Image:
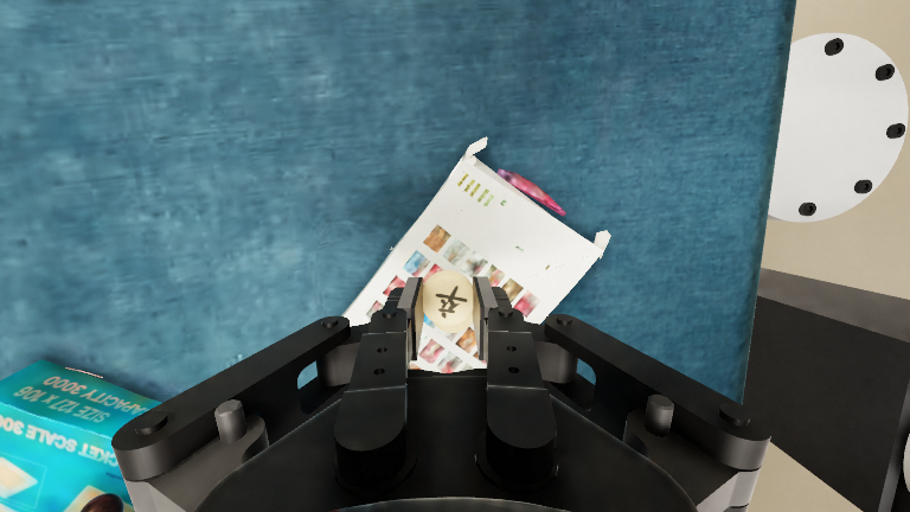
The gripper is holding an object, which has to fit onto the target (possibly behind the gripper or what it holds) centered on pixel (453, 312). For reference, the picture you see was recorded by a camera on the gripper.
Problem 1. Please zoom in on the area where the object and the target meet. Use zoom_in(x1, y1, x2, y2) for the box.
zoom_in(360, 170, 560, 370)
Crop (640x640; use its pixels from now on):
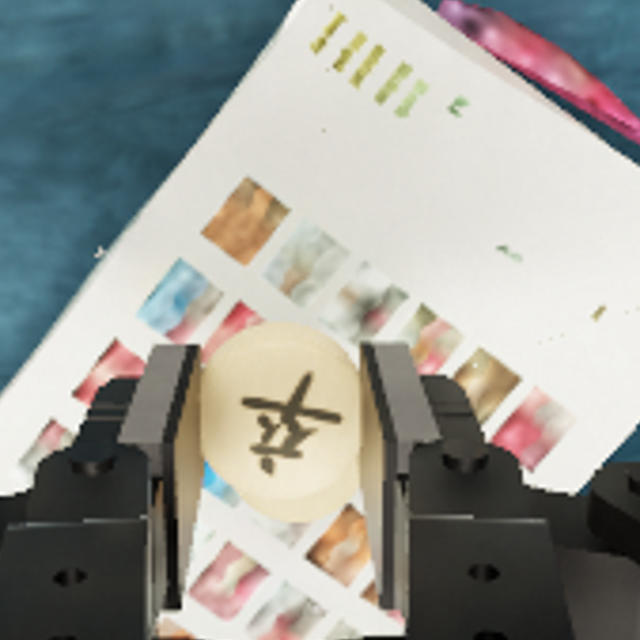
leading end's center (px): (281, 398)
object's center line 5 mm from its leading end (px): (280, 410)
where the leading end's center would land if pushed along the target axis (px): (281, 364)
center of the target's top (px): (296, 457)
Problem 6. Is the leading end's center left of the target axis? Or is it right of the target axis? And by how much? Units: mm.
left, 2.4 mm
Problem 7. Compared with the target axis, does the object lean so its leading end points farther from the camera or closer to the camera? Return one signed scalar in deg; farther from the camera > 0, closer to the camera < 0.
-5
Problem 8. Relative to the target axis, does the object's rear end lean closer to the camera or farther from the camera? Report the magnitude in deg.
farther, 5 degrees
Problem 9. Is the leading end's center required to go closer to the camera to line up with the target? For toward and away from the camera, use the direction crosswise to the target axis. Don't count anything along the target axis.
no
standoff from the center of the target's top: 21.7 mm
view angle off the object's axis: 21 degrees
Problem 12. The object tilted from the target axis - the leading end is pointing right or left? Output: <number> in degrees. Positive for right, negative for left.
0
